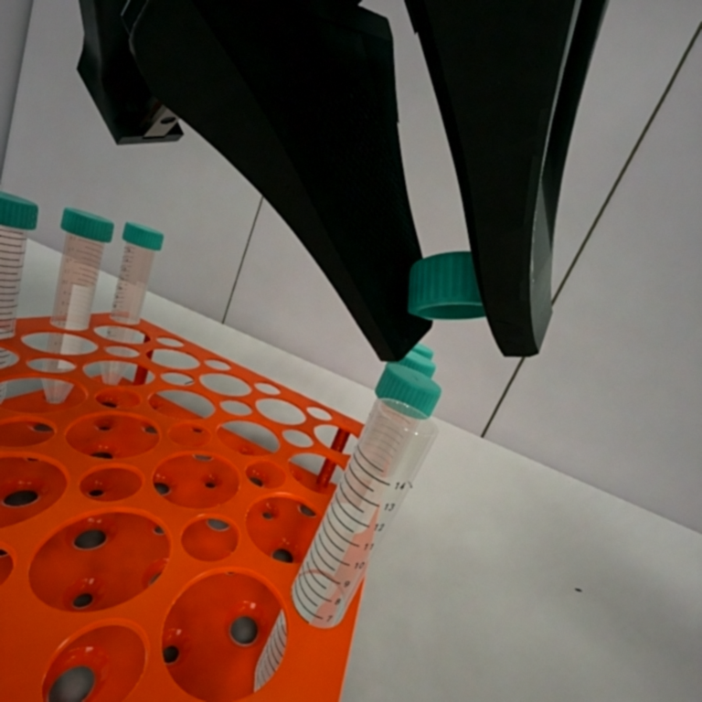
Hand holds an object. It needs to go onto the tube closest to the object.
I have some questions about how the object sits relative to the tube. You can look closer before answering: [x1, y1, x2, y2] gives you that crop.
[290, 230, 560, 500]
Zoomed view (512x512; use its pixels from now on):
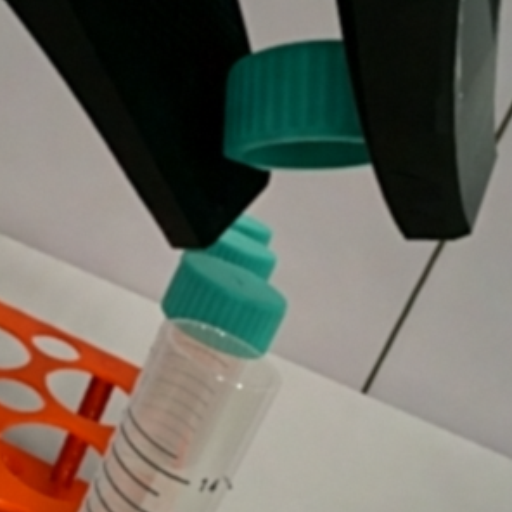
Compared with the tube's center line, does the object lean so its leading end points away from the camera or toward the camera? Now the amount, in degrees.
toward, 14°
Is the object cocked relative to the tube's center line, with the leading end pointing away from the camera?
no
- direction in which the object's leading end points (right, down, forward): [-0.04, 1.00, -0.08]
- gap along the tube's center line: 27.3 mm
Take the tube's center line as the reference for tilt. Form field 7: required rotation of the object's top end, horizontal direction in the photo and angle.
Right, 23°
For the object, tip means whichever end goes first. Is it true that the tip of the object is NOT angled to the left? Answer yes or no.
yes
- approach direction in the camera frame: [-0.37, 0.90, 0.24]
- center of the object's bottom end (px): (314, 156)
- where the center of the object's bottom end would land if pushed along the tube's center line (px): (221, 351)
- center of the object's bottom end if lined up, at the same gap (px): (314, 156)
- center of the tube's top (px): (222, 352)
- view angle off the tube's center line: 70°
